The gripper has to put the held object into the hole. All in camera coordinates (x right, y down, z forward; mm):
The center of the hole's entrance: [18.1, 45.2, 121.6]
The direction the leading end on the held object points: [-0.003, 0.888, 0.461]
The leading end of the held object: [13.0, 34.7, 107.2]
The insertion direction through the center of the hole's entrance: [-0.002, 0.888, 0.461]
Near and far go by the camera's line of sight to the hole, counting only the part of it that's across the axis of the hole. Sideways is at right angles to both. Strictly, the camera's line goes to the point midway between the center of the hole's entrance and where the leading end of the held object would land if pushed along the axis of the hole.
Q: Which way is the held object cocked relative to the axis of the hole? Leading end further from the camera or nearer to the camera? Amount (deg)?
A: 0 deg

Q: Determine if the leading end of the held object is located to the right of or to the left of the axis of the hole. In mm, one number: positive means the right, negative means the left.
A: -3.6

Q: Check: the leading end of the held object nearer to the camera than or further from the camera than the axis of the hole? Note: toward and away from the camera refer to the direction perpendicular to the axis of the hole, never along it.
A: nearer
